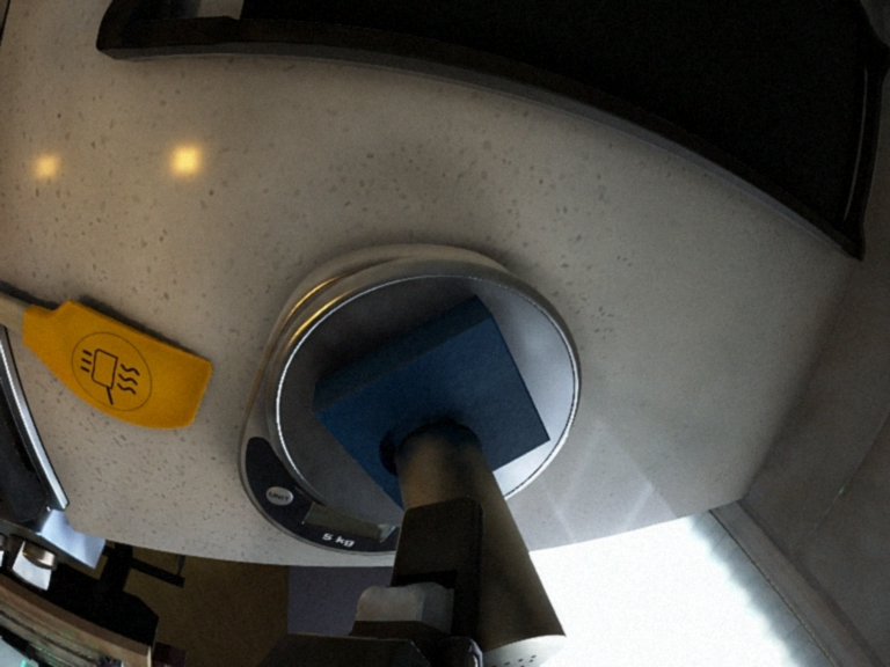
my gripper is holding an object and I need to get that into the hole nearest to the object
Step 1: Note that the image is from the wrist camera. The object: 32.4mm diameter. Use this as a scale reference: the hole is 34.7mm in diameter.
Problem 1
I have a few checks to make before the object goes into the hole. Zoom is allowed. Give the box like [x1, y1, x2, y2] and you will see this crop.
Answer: [260, 257, 670, 667]
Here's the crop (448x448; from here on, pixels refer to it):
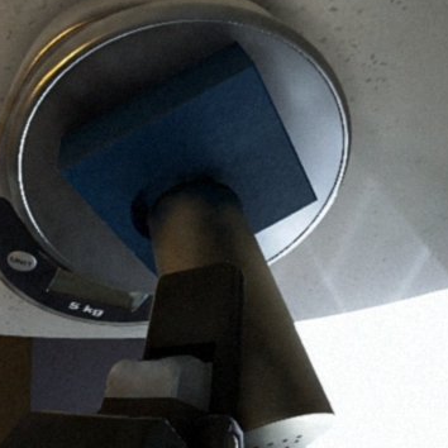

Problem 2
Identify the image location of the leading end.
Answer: (195, 217)

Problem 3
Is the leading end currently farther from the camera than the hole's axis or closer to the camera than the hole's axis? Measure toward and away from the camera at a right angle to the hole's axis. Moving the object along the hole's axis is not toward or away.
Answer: closer

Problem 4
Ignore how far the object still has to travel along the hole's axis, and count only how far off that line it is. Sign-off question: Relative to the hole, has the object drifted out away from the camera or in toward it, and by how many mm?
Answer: In toward the camera, 3 mm

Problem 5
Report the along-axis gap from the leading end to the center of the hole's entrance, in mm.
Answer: 9 mm

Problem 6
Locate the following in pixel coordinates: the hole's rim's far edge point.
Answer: (188, 242)

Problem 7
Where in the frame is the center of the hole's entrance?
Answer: (178, 210)

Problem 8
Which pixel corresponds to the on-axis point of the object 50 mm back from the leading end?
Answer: (234, 338)

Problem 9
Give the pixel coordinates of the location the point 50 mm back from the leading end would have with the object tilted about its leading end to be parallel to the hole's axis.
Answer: (233, 339)

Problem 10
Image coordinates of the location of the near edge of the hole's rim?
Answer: (168, 173)

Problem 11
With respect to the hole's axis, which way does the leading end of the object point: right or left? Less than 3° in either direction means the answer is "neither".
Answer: neither

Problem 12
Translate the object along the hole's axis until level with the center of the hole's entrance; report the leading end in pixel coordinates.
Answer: (190, 201)

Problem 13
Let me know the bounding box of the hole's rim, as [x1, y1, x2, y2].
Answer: [129, 171, 225, 244]

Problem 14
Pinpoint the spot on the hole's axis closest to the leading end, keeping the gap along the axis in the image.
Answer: (182, 226)
